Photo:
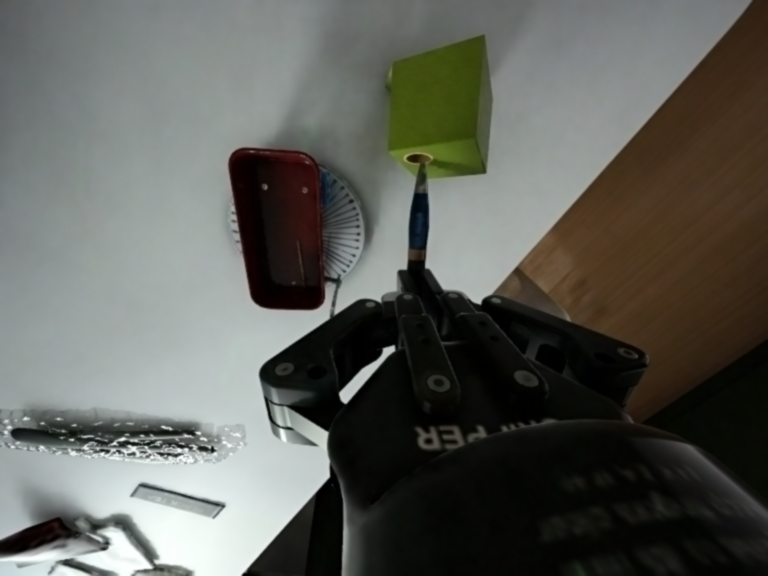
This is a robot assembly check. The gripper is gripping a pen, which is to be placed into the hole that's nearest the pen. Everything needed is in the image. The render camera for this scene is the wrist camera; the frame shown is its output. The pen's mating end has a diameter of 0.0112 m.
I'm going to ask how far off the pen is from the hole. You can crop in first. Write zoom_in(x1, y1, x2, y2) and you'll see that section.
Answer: zoom_in(350, 140, 470, 260)
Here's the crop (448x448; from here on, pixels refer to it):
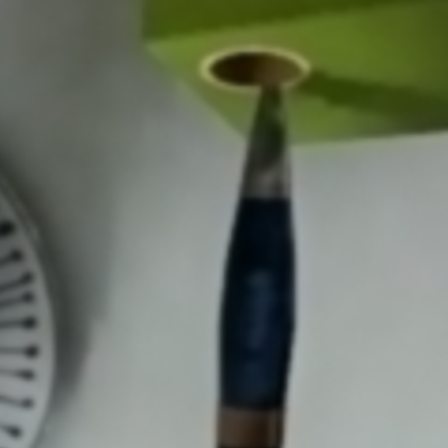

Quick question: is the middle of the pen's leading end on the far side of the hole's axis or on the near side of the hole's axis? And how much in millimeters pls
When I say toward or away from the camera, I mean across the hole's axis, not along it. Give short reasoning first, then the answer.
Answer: Leading end at [272, 83], hole at [254, 70]
Gap along the axis ≈ 1.8 mm
Pushed straight in, it lands at [273, 69]
Its miss has a component of 1.1 px to the near side
Scale that way ≈ 2.81 px/mm
Offset = 1.1 / 2.81 = 0.4 mm
Final answer: 0.4 mm to the near side

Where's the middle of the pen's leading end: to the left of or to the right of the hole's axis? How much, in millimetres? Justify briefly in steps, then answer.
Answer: Leading end at [272, 83], hole at [254, 70]
Gap along the axis ≈ 1.8 mm
Pushed straight in, it lands at [273, 69]
Its miss has a component of 18.2 px right
Scale that way ≈ 7.24 px/mm
Offset = 18.2 / 7.24 = 2.5 mm
Final answer: 2.5 mm right

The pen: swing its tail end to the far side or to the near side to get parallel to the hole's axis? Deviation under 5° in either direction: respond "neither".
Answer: Near side

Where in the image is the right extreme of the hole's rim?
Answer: [301, 71]

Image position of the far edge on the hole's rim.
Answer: [254, 87]

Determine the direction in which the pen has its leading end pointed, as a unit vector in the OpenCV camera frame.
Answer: [0.02, -0.93, -0.35]

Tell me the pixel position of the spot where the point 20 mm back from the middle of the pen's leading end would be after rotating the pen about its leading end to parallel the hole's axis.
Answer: [262, 230]

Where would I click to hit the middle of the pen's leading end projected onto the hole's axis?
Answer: [253, 84]
